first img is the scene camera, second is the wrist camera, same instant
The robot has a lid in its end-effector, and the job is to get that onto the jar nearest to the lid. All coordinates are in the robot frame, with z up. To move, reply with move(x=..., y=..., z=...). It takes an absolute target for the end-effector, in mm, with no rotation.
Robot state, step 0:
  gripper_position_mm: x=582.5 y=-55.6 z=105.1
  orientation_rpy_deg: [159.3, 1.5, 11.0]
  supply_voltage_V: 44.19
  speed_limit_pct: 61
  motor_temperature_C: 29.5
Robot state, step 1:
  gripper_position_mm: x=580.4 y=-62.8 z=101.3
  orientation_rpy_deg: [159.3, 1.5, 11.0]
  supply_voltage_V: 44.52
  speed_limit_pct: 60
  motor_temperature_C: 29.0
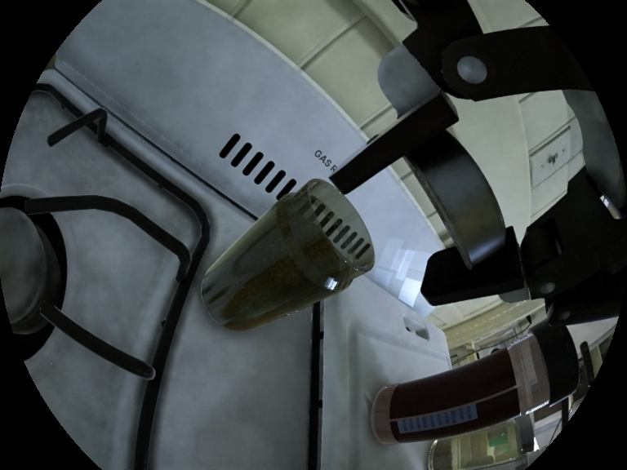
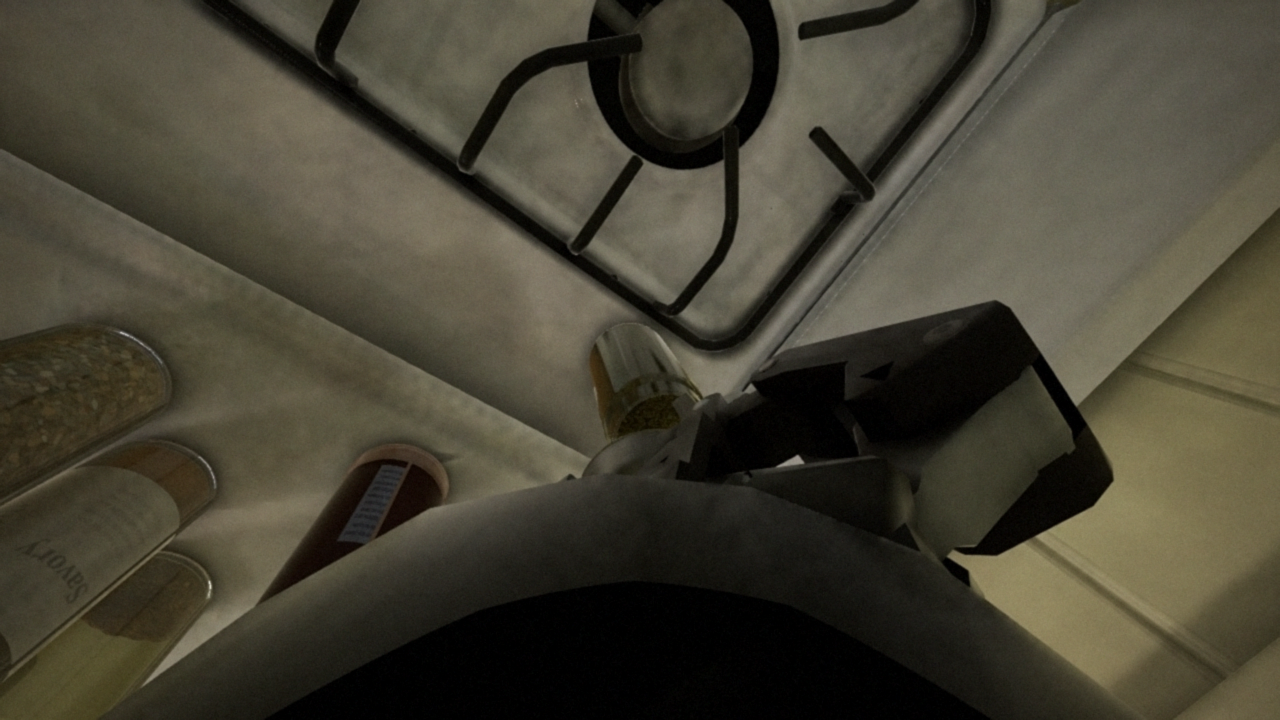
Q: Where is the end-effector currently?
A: x=580.4 y=-62.8 z=101.3
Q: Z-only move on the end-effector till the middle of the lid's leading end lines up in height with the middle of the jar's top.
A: move(x=580.4, y=-62.8, z=70.5)
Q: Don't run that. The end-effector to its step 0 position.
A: move(x=582.5, y=-55.6, z=105.1)
